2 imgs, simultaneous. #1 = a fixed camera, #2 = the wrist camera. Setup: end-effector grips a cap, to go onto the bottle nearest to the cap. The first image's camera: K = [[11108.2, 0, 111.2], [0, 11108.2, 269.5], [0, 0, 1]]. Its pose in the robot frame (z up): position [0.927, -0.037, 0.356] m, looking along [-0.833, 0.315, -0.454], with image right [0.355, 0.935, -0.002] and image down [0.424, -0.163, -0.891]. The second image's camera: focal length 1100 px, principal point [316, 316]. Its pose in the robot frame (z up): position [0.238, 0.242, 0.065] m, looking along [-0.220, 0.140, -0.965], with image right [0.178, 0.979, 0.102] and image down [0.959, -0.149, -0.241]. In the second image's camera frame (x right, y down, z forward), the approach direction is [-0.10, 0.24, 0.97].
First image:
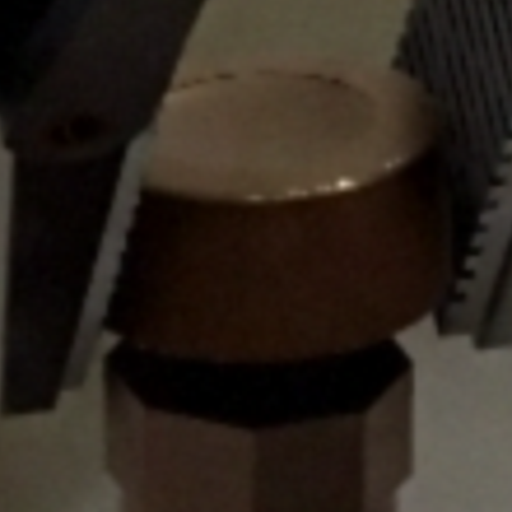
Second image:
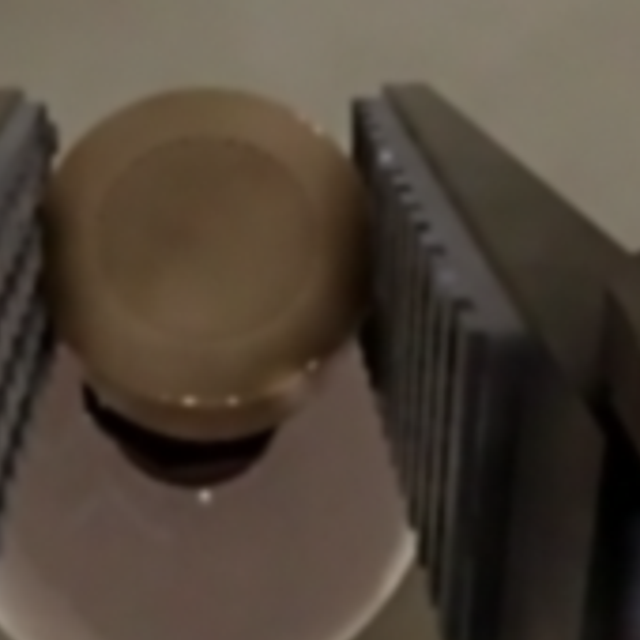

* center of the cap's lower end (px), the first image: [265, 290]
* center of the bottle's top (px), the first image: [258, 359]
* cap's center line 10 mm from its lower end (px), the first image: [260, 171]
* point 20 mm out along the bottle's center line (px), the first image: [259, 127]
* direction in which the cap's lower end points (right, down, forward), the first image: [0.05, 0.92, 0.40]
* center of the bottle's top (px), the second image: [193, 350]
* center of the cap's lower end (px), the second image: [211, 293]
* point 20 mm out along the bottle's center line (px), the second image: [192, 298]
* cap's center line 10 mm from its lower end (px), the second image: [208, 256]
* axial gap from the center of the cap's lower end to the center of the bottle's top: 3 mm
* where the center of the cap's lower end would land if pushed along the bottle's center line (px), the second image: [211, 302]
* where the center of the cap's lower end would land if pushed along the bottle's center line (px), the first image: [265, 328]
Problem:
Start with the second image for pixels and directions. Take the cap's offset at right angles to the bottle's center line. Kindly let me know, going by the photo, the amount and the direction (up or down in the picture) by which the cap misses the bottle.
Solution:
Up, 5 mm
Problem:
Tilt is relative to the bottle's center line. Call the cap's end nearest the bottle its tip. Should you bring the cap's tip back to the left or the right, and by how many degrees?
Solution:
The left, 2°
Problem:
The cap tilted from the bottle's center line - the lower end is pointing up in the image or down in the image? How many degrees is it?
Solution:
down, 4°
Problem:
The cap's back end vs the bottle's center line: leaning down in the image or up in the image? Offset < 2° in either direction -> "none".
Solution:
up
